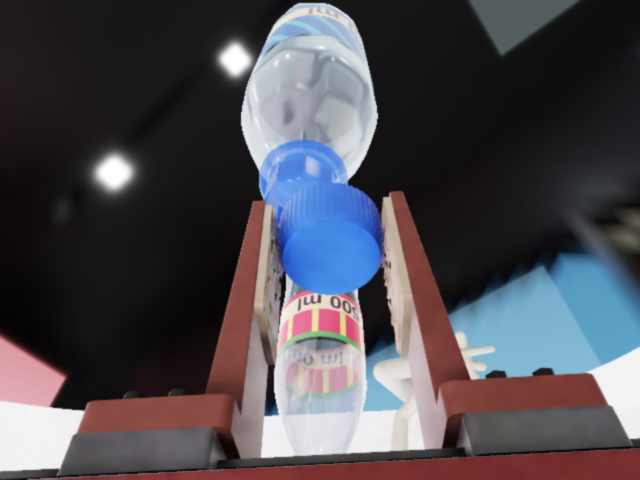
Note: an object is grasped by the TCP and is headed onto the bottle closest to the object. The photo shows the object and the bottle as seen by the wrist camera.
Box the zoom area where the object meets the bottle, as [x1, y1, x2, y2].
[230, 80, 450, 300]
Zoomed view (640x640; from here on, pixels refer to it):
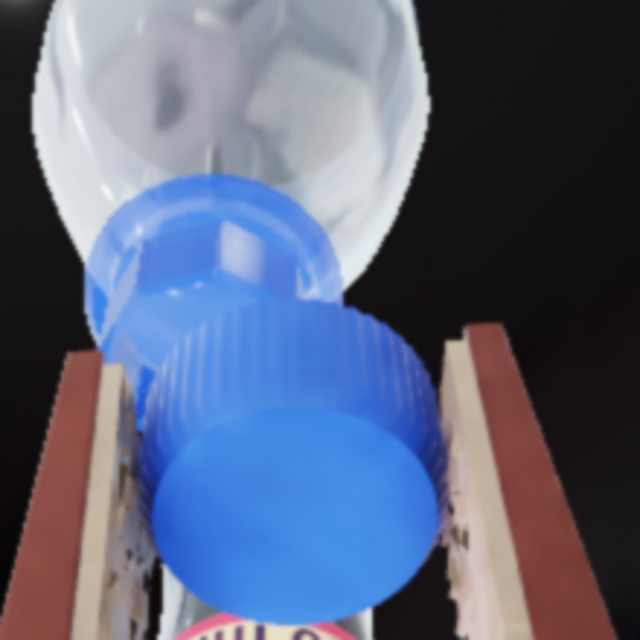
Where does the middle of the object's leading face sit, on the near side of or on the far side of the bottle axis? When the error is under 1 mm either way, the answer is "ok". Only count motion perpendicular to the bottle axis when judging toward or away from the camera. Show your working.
Leading end at [291, 423], bottle at [207, 366]
Gap along the axis ≈ 15.5 mm
Pushed straight on, it lands at [290, 349]
Its miss has a component of 20.3 px to the near side
Scale that way ≈ 7.68 px/mm
Offset = 20.3 / 7.68 = 2.6 mm
Answer: near side
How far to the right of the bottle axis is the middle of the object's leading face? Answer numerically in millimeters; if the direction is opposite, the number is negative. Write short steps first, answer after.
Leading end at [291, 423], bottle at [207, 366]
Gap along the axis ≈ 15.5 mm
Pushed straight on, it lands at [290, 349]
Its miss has a component of 82.5 px right
Scale that way ≈ 8.85 px/mm
Offset = 82.5 / 8.85 = 9.3 mm
Answer: 9.3
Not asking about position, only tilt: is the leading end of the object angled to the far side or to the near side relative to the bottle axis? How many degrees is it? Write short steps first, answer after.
Leading end at [291, 423]
10 mm back along its center line: [293, 483]
If it were straight, that would be at [291, 478]
The difference has a component of 5.0 px to the far side
At about 8.37 px/mm, that's 5.0 / 8.37 = 0.6 mm
Its back end leans asin(0.6 / 10) = 3° that way, so its leading end points to the near side
Answer: 3° to the near side
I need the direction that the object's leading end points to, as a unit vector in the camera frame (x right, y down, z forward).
[-0.01, -0.61, 0.79]
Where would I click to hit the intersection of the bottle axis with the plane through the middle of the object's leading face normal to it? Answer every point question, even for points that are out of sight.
[200, 440]
